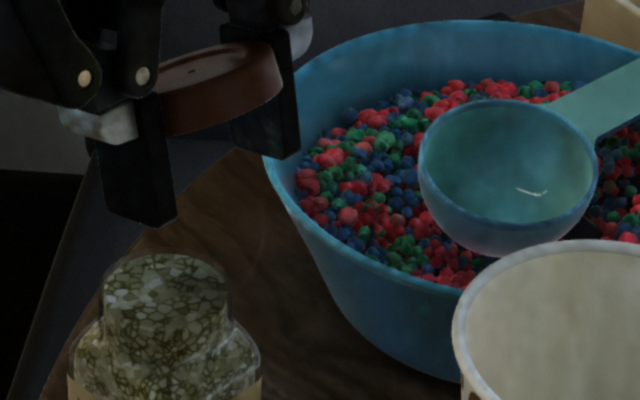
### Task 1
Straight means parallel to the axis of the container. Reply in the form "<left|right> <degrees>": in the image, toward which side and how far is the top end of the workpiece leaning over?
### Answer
left 18

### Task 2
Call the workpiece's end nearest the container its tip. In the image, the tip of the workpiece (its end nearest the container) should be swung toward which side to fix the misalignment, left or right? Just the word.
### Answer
left

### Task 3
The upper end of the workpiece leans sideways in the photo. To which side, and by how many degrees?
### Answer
Left, 18°

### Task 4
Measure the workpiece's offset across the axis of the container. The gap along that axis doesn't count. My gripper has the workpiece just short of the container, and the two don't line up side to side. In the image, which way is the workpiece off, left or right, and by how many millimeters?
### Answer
Right, 10 mm

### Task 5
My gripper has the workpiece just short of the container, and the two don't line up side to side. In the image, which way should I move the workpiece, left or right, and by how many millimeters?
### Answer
Left, 10 mm

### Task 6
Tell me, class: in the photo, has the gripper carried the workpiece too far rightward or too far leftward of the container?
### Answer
It has carried it too far rightward.

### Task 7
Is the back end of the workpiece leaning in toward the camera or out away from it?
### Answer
away

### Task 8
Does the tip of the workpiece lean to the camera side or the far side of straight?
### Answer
It leans to the camera side, by 20°.

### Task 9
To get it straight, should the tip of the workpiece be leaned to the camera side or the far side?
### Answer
Lean it 20° to the far side.

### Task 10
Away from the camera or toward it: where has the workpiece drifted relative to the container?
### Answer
Away from it

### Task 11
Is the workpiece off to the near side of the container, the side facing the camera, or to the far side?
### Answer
far
